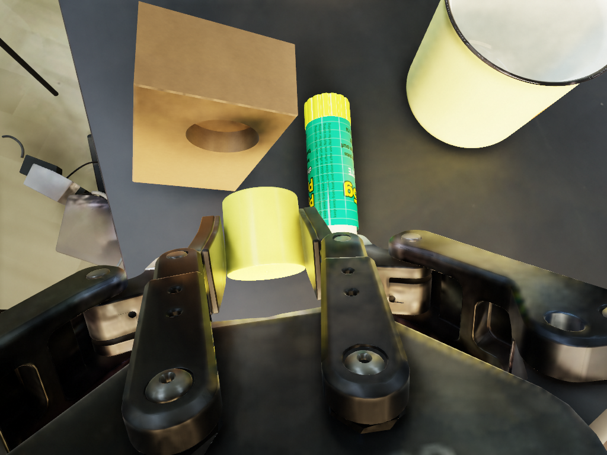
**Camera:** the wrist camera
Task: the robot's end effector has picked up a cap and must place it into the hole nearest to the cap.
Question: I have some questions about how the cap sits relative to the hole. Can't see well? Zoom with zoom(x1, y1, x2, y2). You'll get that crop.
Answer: zoom(120, 30, 400, 310)
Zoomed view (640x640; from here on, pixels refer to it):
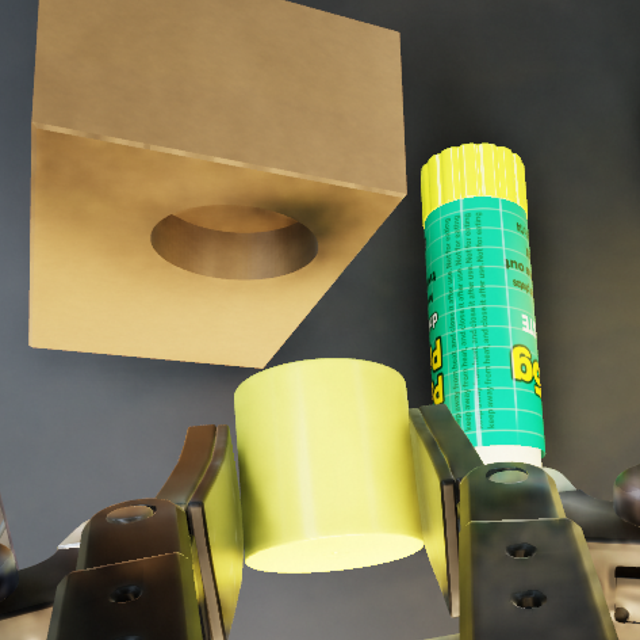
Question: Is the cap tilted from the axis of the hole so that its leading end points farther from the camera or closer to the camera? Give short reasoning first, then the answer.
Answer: If it were straight, the cap would be seen about 73° from end-on
It's seen about 68° from end-on
Its tail end leans 73 - 68 = 5° closer to the camera, so its leading end points farther from the camera
Final answer: farther
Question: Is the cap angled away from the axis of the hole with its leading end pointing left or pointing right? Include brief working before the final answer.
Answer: Leading end at x=321, y=392
20 mm back along its center line: x=331, y=502
If it were straight, that would be at x=323, y=505
The difference has a component of 7.1 px right
At about 5.88 px/mm, that's 7.1 / 5.88 = 1.2 mm
Its tail end leans asin(1.2 / 20) = 3° that way, so its leading end points left
Final answer: left
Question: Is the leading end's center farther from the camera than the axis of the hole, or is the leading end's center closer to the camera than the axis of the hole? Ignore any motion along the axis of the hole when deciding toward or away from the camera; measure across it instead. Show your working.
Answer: Leading end at x=321, y=392, hole at x=236, y=246
Gap along the axis ≈ 35.6 mm
Pushed straight in, it lands at x=317, y=208
Its miss has a component of 39.9 px closer to the camera
Scale that way ≈ 2.45 px/mm
Offset = 39.9 / 2.45 = 16.3 mm
Final answer: closer
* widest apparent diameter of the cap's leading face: 172 px
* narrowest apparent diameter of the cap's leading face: 63 px
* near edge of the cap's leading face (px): x=324, y=357
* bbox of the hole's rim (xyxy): [150, 204, 318, 280]
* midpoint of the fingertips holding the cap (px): x=327, y=470
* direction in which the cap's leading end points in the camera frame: [-0.12, -0.95, 0.29]
